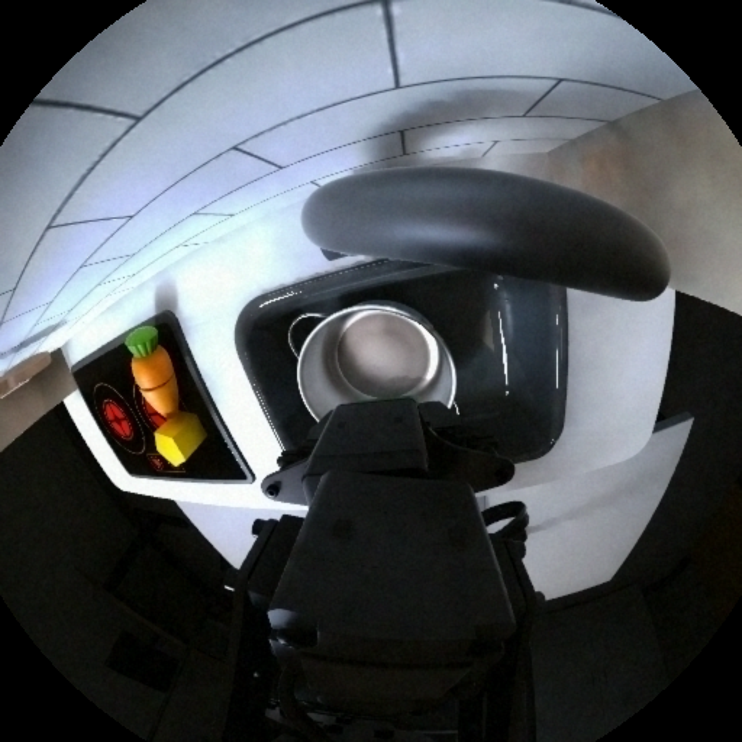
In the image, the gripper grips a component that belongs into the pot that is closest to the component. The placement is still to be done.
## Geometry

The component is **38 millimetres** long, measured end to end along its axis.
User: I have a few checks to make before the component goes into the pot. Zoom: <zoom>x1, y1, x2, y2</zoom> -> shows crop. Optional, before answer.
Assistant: <zoom>220, 250, 550, 580</zoom>
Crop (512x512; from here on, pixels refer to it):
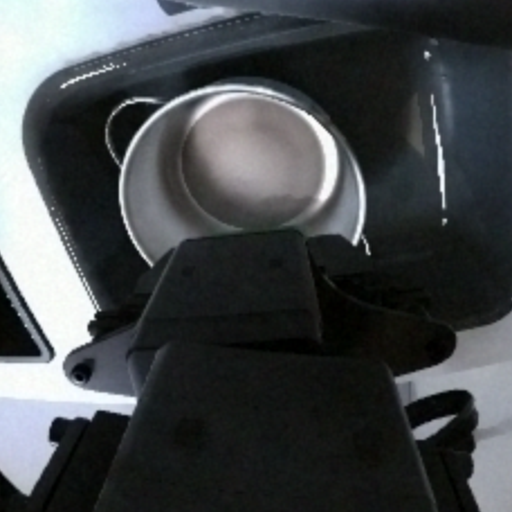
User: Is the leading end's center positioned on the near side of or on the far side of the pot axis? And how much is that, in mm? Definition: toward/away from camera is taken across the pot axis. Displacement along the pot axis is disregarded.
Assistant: far side, 1 mm
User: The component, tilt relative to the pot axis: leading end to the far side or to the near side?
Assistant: far side
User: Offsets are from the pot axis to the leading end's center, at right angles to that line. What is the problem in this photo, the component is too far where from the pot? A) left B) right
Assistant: B
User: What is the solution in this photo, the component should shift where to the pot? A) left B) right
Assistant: A
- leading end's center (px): [261, 260]
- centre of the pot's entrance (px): [238, 210]
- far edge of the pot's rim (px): [221, 301]
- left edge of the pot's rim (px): [124, 185]
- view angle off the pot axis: 29°
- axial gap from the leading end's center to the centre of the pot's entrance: 36 mm
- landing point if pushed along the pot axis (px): [267, 217]
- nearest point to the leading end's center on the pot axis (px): [227, 251]
